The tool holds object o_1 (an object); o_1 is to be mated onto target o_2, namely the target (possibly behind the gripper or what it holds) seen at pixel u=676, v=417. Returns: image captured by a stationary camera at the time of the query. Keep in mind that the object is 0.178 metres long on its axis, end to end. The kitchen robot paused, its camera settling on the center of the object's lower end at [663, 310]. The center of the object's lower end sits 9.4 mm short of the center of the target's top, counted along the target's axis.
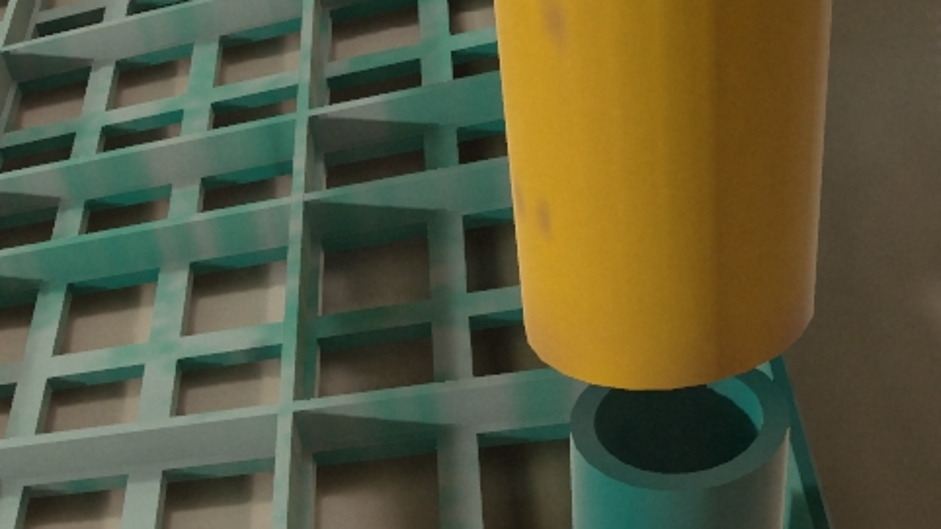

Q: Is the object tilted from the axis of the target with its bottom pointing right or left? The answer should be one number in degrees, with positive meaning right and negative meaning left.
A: 1
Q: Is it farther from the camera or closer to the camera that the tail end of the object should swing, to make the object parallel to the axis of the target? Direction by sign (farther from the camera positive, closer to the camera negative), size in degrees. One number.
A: -7
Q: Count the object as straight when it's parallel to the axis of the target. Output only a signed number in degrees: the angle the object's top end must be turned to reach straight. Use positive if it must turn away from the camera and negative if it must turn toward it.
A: -7
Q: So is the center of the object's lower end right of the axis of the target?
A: No
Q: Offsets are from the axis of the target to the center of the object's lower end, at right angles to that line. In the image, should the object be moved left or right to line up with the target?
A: Right
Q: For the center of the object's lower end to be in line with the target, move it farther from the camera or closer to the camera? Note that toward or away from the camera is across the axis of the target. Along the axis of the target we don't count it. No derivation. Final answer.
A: Closer
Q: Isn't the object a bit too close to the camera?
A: No
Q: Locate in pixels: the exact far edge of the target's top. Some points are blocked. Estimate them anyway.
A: [677, 349]
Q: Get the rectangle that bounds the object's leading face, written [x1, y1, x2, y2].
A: [524, 240, 814, 389]
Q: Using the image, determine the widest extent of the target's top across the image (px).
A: 220
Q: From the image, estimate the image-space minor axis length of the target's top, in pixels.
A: 139
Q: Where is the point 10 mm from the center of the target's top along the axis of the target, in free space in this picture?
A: [678, 322]
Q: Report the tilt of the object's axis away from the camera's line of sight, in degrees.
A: 56
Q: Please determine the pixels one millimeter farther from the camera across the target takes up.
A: 9.0
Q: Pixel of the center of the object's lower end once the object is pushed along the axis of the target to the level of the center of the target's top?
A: [663, 399]
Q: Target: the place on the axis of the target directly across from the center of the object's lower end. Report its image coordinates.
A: [678, 328]
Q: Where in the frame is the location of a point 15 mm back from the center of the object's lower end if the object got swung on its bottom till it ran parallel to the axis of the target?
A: [664, 142]
